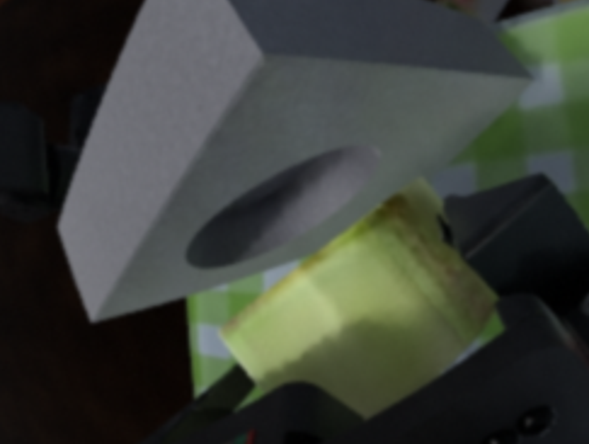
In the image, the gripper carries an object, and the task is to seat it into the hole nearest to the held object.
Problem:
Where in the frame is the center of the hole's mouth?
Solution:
x=287, y=213
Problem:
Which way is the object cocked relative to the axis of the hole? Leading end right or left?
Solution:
Left
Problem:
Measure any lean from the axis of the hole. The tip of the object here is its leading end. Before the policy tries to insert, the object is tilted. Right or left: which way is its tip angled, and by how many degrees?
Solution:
Left, 7 degrees
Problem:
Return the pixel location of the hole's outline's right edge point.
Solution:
x=380, y=158
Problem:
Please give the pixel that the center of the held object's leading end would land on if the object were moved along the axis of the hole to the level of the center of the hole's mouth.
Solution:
x=283, y=193
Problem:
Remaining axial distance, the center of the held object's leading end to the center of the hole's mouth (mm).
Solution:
26.1 mm
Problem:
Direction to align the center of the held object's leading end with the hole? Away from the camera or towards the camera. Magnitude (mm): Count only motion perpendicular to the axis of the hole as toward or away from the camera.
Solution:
Hard to tell from this view: probably between 18.0 mm away and 32.0 mm away. A closer look or another angle would help.
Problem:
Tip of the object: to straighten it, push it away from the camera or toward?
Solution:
Away
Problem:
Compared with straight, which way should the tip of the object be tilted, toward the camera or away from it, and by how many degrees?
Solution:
Away from the camera, 7°
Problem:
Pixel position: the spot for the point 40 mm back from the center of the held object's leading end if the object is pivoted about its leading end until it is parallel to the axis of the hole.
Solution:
x=387, y=361
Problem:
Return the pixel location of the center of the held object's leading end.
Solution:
x=322, y=258
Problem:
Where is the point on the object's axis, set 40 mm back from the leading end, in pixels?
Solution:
x=398, y=351
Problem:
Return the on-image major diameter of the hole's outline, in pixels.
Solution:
221 px
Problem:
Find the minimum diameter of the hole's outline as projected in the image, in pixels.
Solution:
64 px
